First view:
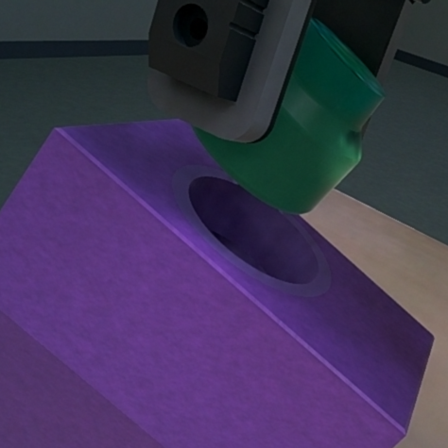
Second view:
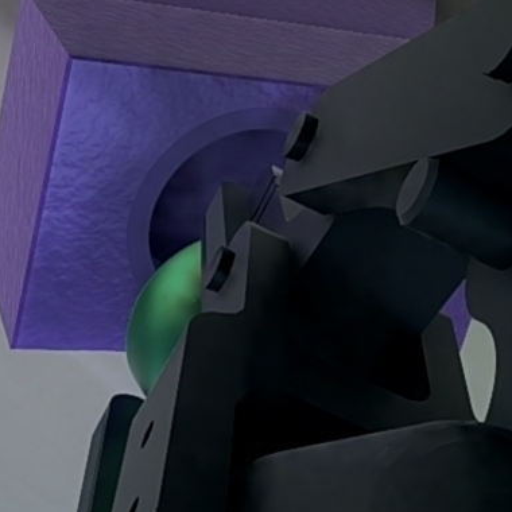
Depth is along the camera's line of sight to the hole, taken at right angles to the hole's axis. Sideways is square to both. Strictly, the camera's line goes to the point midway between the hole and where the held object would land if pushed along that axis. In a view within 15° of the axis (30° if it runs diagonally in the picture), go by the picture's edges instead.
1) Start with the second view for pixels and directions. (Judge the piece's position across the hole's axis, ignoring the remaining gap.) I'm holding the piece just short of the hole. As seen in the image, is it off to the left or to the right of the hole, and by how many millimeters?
To the left, 12.5 mm

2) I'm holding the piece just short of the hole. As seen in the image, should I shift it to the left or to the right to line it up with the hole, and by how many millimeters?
To the right, 12.5 mm

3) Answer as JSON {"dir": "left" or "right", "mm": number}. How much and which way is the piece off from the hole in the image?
{"dir": "left", "mm": 12.5}

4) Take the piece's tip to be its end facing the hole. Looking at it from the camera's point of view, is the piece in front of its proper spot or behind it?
behind

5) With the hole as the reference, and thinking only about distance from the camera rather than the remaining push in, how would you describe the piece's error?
Further from the camera than the target

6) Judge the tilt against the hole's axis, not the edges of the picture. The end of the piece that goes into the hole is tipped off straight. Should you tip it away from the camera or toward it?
away

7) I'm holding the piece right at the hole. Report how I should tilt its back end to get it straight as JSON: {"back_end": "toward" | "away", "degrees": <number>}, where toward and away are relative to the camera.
{"back_end": "toward", "degrees": 4}

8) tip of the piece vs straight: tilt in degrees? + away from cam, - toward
-4°

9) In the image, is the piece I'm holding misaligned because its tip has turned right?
No
